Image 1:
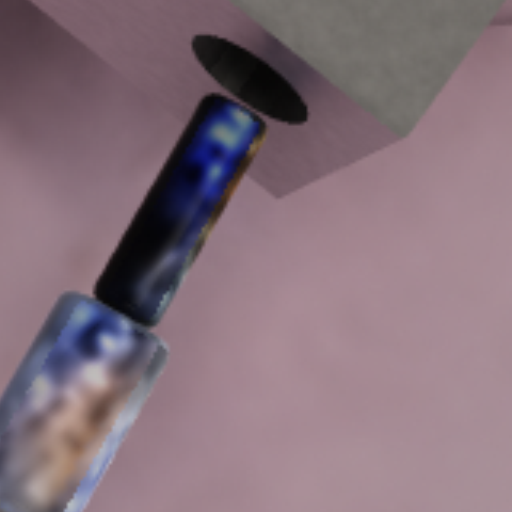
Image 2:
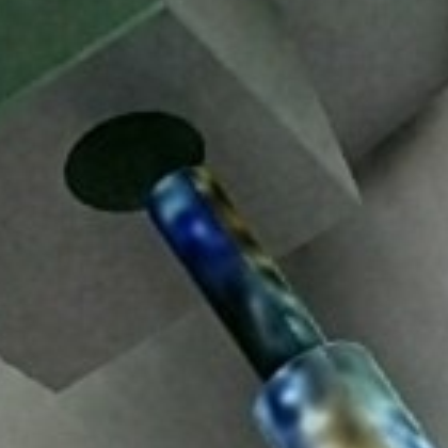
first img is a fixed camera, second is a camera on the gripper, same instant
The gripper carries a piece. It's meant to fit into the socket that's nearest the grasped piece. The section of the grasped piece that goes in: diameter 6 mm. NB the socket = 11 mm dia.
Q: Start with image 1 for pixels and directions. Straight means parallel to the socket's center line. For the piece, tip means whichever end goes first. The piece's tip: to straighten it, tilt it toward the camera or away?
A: Away, by 13.9°.
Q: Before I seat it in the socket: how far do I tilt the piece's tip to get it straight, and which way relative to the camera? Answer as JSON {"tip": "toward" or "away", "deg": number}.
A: {"tip": "away", "deg": 13.9}
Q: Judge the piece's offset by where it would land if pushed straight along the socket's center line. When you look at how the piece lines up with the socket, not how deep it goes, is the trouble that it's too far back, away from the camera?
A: Yes
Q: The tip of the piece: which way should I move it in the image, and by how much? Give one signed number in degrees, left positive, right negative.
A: -6.1°
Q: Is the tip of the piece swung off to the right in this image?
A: No.
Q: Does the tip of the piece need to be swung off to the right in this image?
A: Yes.
